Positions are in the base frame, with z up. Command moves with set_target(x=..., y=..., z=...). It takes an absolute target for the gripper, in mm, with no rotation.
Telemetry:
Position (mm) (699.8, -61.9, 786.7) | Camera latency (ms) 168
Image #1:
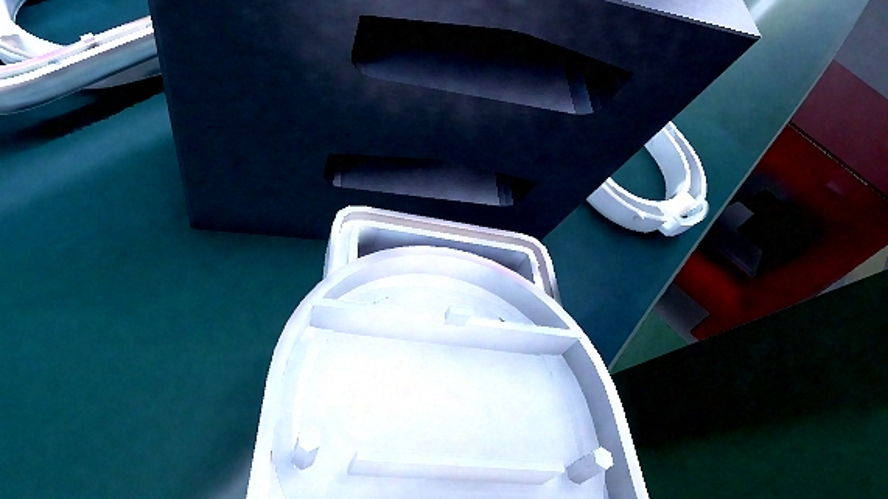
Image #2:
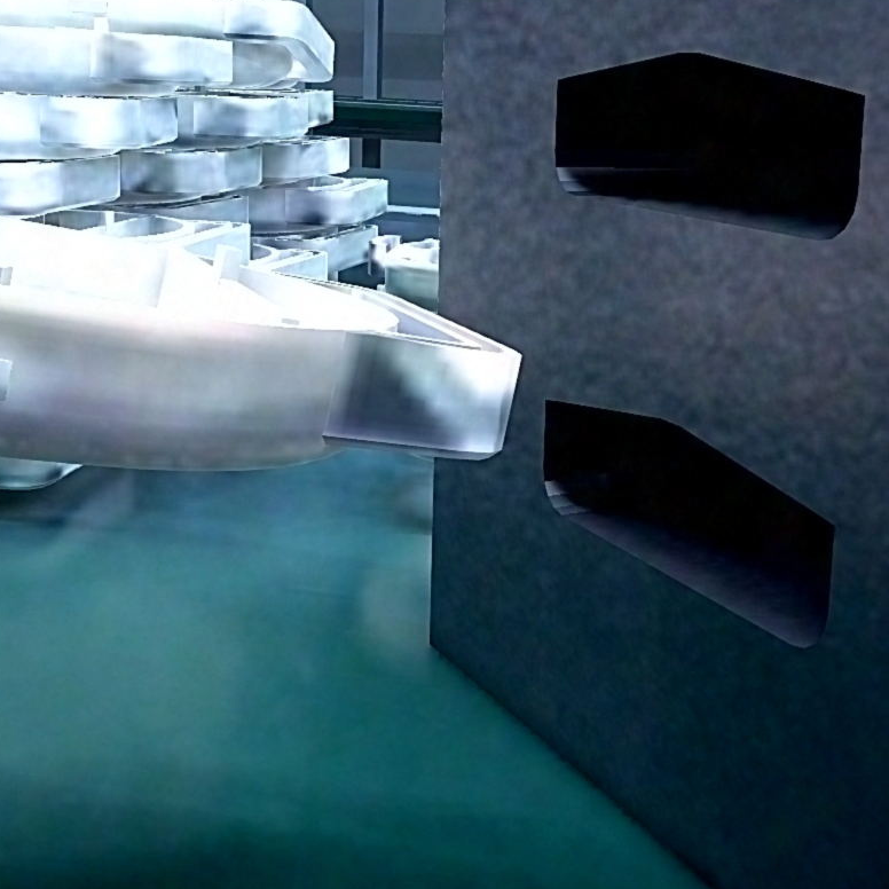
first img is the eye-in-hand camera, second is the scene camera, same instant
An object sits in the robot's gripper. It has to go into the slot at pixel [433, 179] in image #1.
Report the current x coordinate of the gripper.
699.8 mm
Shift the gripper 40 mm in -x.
set_target(x=659.8, y=-61.9, z=786.7)
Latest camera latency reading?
168 ms
